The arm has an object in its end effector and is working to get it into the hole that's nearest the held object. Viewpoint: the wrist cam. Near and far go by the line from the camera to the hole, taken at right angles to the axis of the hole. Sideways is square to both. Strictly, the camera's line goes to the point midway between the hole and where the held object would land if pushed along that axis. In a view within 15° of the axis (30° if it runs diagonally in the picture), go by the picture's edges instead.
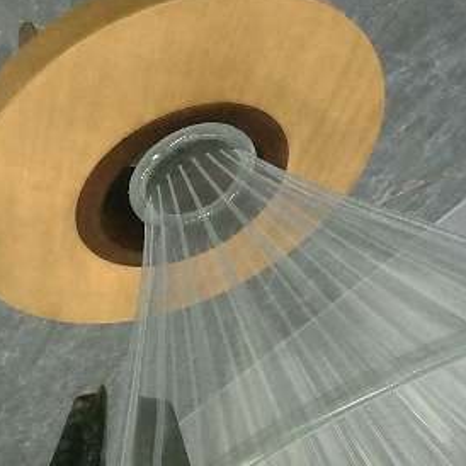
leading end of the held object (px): [191, 175]
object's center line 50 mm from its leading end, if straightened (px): [291, 352]
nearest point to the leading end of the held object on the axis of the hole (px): [193, 207]
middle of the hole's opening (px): [185, 194]
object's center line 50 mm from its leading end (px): [292, 345]
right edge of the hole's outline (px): [262, 153]
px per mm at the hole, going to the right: 3.7

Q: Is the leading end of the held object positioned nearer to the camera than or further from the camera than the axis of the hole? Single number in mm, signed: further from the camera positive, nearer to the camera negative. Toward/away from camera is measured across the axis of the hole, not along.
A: -12.4

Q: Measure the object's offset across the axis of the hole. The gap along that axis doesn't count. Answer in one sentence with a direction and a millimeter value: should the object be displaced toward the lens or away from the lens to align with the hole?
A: It should be displaced 12.4 mm away from the lens.
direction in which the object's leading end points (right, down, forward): [-0.30, -0.62, 0.72]

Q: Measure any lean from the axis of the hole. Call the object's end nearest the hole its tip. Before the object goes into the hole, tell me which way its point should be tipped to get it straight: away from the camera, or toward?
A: Toward

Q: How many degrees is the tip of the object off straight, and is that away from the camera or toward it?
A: 3°, away from the camera
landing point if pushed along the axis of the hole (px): [184, 162]
